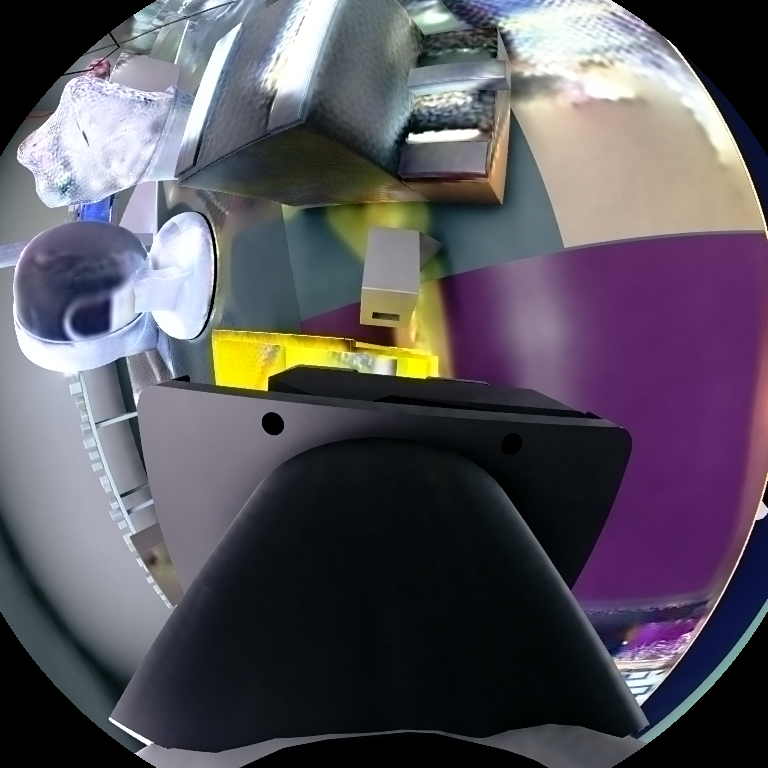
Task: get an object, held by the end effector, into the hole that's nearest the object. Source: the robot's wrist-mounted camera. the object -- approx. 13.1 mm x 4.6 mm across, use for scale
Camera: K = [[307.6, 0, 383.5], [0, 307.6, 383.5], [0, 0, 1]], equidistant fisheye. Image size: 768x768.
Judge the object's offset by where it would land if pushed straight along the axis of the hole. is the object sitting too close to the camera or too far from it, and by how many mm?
too far from the camera, 4 mm
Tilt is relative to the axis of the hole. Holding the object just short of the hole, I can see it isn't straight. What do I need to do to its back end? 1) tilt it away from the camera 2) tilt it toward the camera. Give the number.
2
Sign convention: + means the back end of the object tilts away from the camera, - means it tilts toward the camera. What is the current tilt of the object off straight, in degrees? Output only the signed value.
+7
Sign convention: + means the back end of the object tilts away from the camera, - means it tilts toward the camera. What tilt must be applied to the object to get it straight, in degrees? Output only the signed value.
-7
